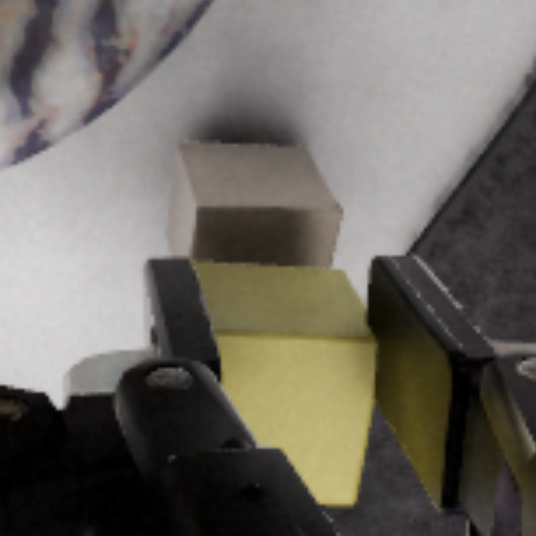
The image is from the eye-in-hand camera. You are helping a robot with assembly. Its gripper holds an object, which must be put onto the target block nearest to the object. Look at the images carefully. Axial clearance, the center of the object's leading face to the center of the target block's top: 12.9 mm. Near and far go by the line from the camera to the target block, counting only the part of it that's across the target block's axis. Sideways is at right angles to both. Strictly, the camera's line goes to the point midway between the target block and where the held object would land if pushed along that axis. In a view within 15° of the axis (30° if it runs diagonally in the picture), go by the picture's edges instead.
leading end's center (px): (249, 340)
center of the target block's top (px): (262, 260)
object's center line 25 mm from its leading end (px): (277, 411)
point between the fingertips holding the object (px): (276, 313)
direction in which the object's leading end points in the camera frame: [-0.03, -0.34, 0.94]
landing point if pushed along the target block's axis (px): (234, 302)
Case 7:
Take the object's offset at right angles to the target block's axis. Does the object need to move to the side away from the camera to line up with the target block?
No
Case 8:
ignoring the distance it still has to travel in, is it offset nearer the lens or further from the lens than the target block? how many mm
further from the lens, 6.0 mm
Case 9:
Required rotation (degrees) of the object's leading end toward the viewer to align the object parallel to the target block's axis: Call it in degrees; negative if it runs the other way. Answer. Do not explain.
+8
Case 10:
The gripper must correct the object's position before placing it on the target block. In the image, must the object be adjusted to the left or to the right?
To the right
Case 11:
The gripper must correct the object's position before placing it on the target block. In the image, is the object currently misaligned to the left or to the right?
To the left
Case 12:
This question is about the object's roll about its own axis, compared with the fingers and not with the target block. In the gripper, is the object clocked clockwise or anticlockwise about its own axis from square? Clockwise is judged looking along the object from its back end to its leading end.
clockwise
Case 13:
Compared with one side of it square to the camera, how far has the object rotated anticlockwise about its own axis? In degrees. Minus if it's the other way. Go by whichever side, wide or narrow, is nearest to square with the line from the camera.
-26
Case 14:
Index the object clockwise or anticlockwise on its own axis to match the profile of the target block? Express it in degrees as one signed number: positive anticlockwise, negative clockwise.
0
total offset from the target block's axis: 9.7 mm
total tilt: 8°
